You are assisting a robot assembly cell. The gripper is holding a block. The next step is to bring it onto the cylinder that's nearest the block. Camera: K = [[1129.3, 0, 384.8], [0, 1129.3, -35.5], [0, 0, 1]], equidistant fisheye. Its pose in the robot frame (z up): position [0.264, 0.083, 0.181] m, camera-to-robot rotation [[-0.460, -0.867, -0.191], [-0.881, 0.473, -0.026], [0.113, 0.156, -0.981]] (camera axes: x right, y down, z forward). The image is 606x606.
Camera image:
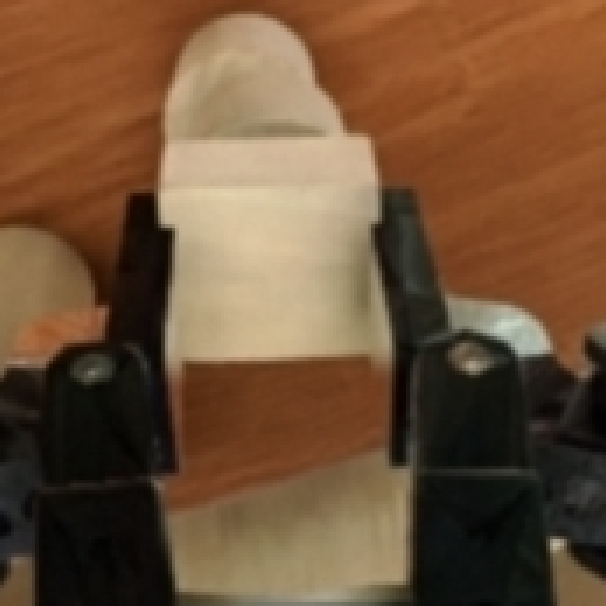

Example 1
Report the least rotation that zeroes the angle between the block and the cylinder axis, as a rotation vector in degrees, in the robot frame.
[5, 8, 0]
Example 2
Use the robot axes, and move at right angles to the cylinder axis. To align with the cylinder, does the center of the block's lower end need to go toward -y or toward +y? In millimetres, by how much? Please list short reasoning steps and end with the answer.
Move to the right ≈ -0.1 mm, along [-0.45, -0.89, 0.00]
Move further from the camera ≈ 0.0 mm, along [-0.89, 0.45, 0.00]
y: -0.1 × -0.89 + 0.0 × 0.45 = 0.1 mm
So: 0.1 mm +y
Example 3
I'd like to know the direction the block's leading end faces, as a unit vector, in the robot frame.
[0.14, -0.08, -0.99]
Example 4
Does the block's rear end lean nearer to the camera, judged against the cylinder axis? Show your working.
Leading end at [271, 223]
10 mm back along its center line: [272, 259]
If it were straight, that would be at [272, 249]
The difference has a component of 10.4 px further from the camera
At about 6.45 px/mm, that's 10.4 / 6.45 = 1.6 mm
Its rear end leans asin(1.6 / 10) = 9° that way, so its leading end points nearer to the camera
So: No
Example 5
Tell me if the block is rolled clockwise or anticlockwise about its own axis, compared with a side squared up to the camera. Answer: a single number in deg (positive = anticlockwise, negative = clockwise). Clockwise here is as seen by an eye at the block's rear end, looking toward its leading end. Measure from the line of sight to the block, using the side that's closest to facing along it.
1
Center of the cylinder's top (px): [269, 205]
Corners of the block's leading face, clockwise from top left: [162, 139], [370, 131], [371, 297], [179, 305]
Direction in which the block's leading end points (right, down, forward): [-0.11, -0.31, 0.94]
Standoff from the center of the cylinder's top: 7.5 mm
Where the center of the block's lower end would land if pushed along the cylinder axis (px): [270, 205]
